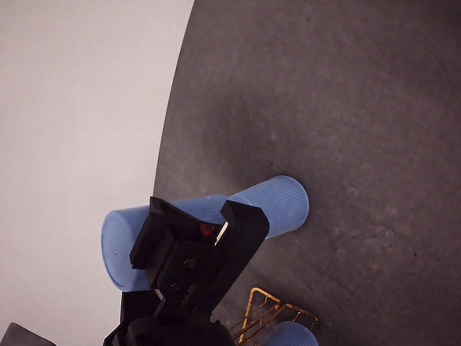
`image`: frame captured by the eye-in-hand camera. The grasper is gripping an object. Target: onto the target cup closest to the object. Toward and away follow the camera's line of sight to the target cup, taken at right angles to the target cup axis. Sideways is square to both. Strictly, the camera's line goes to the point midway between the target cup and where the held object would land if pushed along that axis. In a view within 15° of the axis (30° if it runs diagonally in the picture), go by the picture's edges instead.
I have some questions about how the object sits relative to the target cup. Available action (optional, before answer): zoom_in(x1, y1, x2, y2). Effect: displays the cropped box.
zoom_in(80, 110, 300, 330)
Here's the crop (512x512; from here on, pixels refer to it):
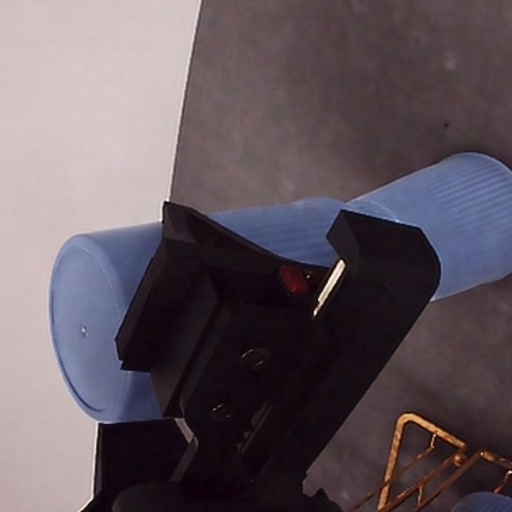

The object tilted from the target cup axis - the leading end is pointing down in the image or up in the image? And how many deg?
7° down

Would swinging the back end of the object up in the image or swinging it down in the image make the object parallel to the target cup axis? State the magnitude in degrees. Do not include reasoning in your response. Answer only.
7° down

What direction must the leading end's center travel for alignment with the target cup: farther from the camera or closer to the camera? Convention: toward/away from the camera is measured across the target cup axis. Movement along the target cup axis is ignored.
Farther

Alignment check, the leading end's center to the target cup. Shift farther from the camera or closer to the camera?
Farther

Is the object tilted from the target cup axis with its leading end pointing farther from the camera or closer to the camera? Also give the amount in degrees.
7° farther

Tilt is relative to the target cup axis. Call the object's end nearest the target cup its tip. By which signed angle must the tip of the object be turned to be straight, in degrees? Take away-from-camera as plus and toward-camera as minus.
-7°

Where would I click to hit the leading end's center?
(318, 295)

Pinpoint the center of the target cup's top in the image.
(365, 258)

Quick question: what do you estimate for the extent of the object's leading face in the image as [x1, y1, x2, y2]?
[251, 196, 403, 391]

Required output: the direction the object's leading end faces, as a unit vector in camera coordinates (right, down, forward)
[0.60, 0.09, 0.79]

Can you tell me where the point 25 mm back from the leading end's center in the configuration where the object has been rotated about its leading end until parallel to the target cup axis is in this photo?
(274, 312)

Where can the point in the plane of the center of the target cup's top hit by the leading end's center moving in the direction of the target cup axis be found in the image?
(374, 274)
